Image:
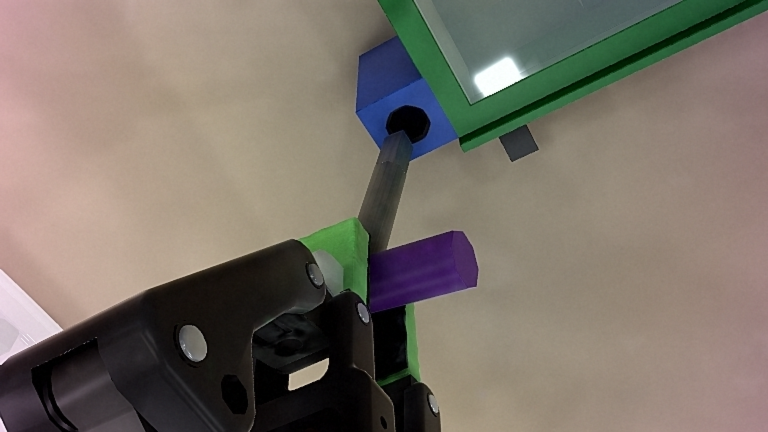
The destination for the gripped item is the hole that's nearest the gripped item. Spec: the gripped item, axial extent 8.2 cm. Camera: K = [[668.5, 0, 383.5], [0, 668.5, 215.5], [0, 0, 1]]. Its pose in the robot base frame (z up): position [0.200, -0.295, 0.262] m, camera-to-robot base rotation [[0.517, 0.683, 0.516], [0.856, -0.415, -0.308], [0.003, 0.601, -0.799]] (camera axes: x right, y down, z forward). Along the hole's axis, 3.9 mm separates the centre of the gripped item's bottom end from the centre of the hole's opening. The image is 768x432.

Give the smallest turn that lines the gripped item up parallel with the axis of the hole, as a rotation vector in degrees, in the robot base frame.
[-12, 2, 0]
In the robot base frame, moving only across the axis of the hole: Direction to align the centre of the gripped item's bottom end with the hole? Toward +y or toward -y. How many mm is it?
4 mm +y
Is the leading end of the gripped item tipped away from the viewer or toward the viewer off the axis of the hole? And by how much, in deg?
3.6° toward
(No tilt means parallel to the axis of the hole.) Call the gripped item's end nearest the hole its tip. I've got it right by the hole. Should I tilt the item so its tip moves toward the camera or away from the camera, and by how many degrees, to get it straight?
Tip away from the camera, 3.6°
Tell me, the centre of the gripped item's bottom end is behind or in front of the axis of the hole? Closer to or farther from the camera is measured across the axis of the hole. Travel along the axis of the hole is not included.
behind
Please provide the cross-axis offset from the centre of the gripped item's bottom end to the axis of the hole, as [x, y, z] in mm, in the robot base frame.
[-1.3, 4.2, 0.0]
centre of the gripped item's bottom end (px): (400, 138)
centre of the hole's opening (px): (408, 125)
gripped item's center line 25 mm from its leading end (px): (387, 181)
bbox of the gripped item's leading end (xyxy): [387, 127, 413, 149]
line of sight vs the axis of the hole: 29.3°
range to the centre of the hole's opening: 24.3 cm
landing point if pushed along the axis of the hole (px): (399, 133)
